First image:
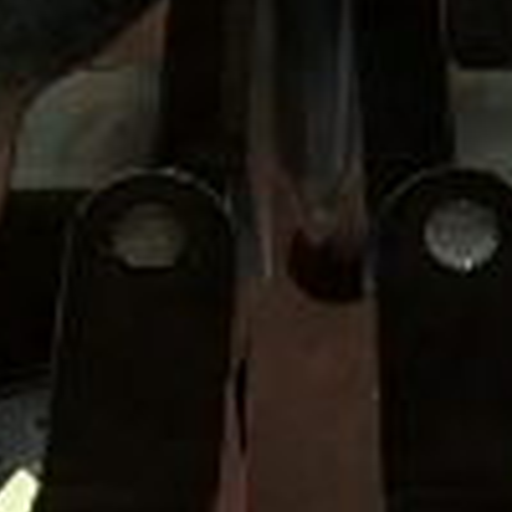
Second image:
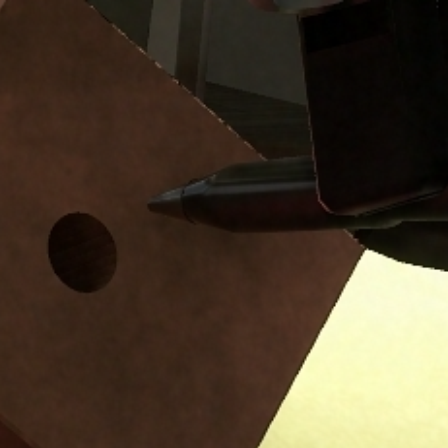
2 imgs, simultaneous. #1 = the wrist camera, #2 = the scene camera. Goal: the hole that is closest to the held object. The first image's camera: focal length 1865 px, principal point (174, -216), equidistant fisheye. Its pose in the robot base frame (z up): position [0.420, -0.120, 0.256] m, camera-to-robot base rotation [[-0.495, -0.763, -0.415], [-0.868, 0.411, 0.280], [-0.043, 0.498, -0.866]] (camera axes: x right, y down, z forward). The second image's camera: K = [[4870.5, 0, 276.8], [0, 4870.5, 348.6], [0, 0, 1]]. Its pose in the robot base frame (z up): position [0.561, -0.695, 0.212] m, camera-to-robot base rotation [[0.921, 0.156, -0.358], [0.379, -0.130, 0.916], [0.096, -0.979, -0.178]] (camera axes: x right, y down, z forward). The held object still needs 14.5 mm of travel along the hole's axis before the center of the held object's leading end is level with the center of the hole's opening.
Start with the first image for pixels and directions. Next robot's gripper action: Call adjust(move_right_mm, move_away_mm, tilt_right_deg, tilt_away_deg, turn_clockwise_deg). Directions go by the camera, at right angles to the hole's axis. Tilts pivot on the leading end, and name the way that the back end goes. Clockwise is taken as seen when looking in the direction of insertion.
adjust(2.6, 4.4, 8, -8, 0)
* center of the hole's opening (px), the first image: (336, 258)
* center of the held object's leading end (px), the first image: (318, 237)
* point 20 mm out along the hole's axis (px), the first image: (354, 187)
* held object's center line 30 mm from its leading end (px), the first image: (315, 69)
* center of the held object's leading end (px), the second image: (153, 205)
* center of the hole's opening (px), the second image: (82, 252)
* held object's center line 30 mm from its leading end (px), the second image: (292, 194)
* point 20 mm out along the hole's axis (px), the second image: (158, 223)
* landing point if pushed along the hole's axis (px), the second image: (98, 226)
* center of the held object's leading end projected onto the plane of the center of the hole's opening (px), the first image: (307, 286)
